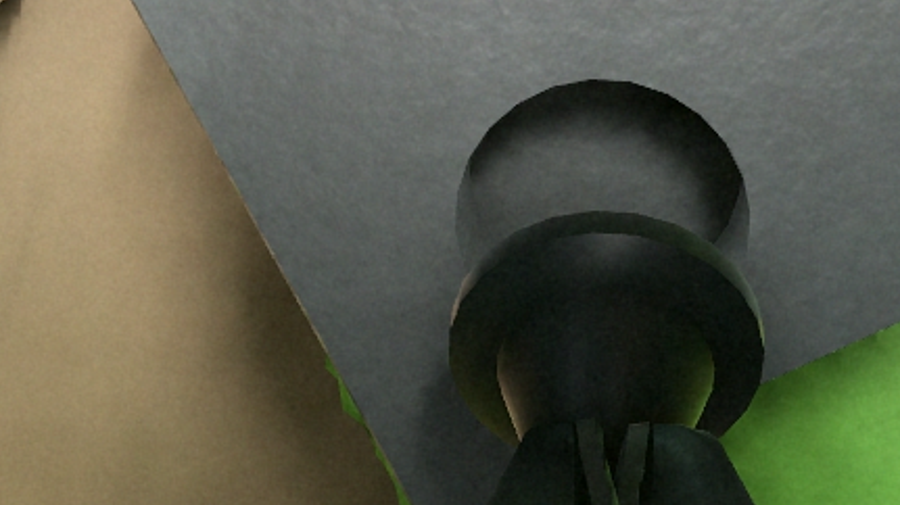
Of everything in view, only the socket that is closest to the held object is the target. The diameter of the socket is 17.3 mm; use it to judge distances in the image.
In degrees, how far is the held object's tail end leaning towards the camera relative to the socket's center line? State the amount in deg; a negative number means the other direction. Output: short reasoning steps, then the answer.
Leading end at [606, 320]
10 mm back along its center line: [602, 463]
If it were straight, that would be at [602, 404]
The difference has a component of 64.5 px away from the camera
At about 19.93 px/mm, that's 64.5 / 19.93 = 3.2 mm
Its tail end leans asin(3.2 / 10) = 19° that way, so its leading end points towards the camera
Answer: -19
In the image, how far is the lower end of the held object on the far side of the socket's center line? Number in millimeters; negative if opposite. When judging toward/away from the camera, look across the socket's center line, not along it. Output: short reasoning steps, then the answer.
Leading end at [606, 320], socket at [602, 221]
Gap along the axis ≈ 16.9 mm
Pushed straight in, it lands at [612, 209]
Its miss has a component of 12.1 px towards the camera
Scale that way ≈ 16.11 px/mm
Offset = 12.1 / 16.11 = 0.8 mm
Answer: -0.8
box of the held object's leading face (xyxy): [453, 197, 762, 434]
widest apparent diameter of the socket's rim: 296 px
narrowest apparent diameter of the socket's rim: 279 px
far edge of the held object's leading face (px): [599, 434]
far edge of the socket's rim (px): [594, 359]
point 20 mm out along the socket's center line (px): [593, 358]
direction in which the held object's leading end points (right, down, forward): [0.04, -0.51, 0.86]
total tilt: 19°
